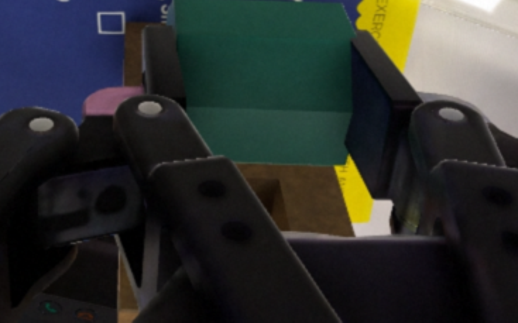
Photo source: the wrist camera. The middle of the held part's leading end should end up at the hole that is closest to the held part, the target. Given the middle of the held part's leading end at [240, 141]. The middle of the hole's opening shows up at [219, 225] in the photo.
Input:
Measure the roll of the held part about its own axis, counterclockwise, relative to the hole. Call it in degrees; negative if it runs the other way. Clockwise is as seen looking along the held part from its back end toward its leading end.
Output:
+1
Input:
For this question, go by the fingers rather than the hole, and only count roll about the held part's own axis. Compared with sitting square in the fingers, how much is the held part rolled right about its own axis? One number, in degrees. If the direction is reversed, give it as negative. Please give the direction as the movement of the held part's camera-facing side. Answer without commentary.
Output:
0
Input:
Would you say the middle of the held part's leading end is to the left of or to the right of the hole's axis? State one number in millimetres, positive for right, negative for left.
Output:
+1.9
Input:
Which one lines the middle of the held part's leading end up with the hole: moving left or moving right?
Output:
Left
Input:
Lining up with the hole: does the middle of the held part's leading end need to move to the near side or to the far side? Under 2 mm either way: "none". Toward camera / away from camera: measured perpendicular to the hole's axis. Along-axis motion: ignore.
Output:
Far side
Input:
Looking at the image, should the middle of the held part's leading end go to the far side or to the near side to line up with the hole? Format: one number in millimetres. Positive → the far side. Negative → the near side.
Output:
+9.4
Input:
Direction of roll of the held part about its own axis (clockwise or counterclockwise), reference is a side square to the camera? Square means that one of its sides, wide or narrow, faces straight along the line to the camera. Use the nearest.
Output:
Counterclockwise
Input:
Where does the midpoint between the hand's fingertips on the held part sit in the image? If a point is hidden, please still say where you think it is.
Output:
[250, 62]
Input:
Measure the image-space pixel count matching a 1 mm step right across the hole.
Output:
3.4
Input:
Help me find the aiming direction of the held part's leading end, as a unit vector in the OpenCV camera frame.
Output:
[-0.04, 0.82, 0.57]
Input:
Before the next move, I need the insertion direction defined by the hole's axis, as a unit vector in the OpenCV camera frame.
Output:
[-0.02, 0.81, 0.59]
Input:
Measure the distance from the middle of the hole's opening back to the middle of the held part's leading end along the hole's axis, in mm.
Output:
43.9
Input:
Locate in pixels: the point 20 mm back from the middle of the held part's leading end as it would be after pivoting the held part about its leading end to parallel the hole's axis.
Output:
[251, 80]
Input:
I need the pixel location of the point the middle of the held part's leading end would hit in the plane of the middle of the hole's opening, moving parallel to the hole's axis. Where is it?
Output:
[222, 251]
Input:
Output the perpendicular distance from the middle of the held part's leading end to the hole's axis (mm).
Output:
9.6
